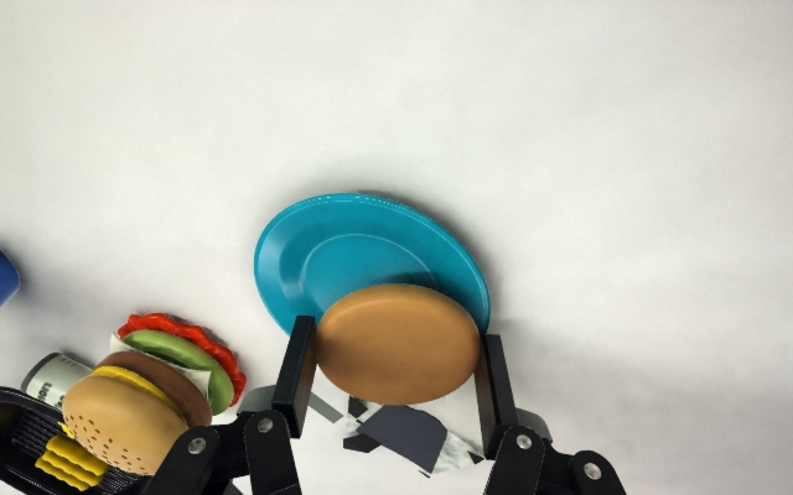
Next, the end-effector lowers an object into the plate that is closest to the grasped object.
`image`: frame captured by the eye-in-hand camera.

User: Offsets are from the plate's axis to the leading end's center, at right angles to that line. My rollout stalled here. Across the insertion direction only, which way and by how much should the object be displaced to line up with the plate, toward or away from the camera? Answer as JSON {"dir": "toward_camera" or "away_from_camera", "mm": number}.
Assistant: {"dir": "toward_camera", "mm": 7}

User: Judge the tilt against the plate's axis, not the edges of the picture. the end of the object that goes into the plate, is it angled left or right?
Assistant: left

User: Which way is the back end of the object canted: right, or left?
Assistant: It's canted right.

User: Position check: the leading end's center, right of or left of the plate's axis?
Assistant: Right

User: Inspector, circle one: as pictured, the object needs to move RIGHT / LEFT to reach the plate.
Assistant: Left

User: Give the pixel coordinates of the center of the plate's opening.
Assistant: (365, 302)

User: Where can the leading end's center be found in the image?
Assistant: (397, 340)

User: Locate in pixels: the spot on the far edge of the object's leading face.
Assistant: (379, 386)

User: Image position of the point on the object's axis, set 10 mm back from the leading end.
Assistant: (396, 360)

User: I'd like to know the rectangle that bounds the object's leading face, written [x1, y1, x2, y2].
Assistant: [319, 280, 475, 387]

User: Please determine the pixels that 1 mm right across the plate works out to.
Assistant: 2.4

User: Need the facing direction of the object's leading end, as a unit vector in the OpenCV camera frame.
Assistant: [0.02, -0.59, 0.81]

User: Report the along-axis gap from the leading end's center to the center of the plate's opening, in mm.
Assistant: 7 mm

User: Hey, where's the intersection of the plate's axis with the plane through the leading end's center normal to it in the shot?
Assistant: (359, 314)

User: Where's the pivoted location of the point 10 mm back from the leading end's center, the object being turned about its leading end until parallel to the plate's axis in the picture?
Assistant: (391, 359)

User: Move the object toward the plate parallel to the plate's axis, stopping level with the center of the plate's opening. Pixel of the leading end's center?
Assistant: (401, 327)
